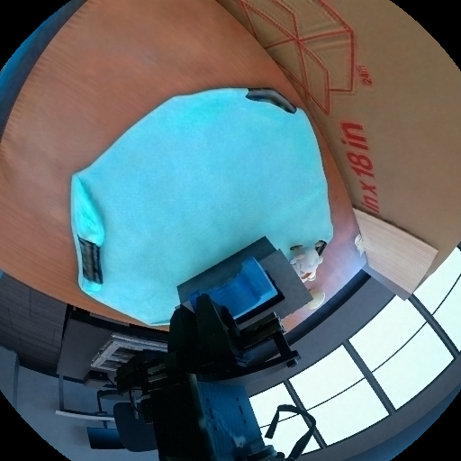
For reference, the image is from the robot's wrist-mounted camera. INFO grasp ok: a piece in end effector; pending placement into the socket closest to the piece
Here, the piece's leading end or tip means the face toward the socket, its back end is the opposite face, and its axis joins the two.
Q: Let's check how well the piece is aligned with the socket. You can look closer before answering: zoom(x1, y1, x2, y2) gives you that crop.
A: zoom(160, 230, 290, 360)
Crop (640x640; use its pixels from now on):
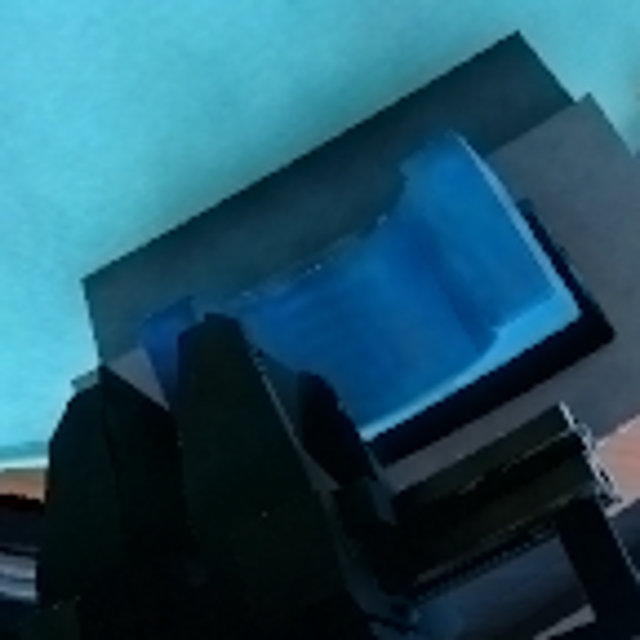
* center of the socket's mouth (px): (423, 351)
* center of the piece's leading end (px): (391, 334)
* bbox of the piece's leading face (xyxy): [219, 176, 583, 483]
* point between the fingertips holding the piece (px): (177, 371)
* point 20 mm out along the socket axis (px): (402, 337)
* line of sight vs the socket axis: 11.8°
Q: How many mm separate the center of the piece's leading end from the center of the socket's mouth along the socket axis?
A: Hard to tell from nearly end-on: roughly 0 to 15 mm. A look from the side would help.
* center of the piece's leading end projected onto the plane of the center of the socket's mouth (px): (400, 339)
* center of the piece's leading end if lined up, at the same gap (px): (415, 346)
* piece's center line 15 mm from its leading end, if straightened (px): (372, 321)
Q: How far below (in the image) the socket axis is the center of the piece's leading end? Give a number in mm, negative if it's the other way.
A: -2
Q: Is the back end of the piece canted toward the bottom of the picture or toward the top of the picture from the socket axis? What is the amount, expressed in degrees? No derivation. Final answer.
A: down, 1.5°
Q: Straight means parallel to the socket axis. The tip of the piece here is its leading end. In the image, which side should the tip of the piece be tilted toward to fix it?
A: Left
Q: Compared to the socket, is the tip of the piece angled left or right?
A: Right.
